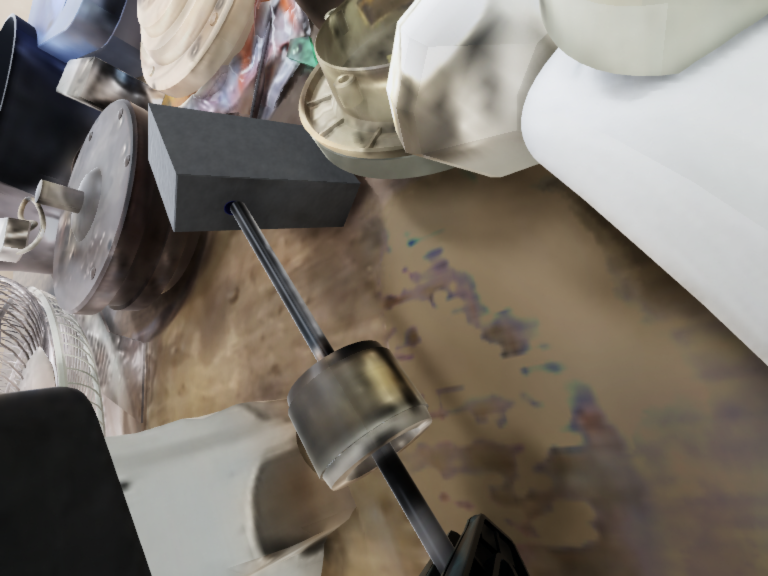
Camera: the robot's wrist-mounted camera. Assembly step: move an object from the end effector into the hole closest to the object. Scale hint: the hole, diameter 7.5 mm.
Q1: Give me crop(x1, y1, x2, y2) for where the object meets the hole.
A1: crop(180, 150, 290, 260)
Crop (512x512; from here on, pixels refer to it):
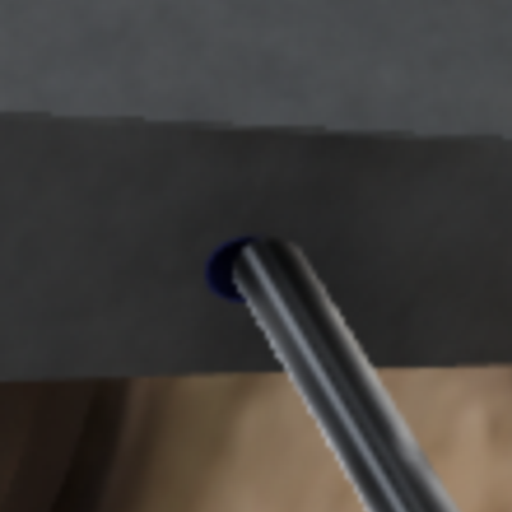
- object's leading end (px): (264, 260)
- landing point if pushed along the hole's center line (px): (239, 209)
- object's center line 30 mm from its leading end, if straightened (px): (371, 475)
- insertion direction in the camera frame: [-0.49, -0.72, 0.49]
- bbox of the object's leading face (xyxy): [229, 231, 298, 288]
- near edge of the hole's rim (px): (233, 241)
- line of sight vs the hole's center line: 41 degrees
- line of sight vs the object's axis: 42 degrees

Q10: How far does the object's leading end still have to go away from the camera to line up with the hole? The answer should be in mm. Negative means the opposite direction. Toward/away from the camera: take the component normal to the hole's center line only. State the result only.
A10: 7.1

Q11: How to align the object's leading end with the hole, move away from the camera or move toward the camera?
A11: away
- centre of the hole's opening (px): (247, 269)
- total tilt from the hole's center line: 3 degrees
